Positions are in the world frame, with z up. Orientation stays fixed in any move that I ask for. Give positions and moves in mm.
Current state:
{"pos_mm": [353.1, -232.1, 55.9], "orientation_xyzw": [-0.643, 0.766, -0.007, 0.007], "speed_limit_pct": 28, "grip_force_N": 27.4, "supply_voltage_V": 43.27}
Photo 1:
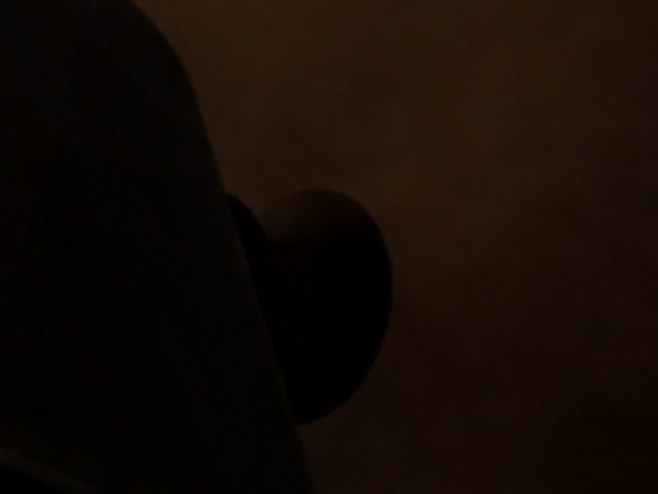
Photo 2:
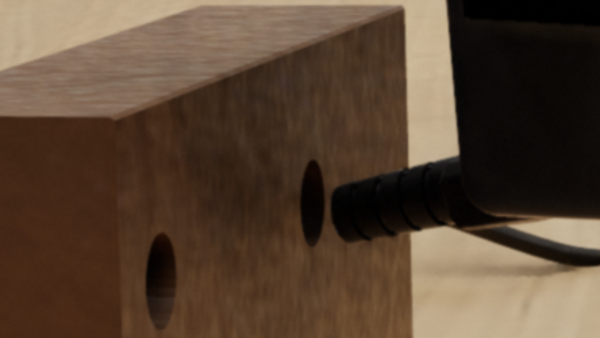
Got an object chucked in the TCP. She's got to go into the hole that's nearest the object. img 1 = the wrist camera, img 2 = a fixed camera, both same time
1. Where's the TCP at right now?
[353.1, -232.1, 55.9]
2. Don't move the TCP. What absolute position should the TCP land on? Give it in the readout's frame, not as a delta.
[353.1, -232.1, 55.9]
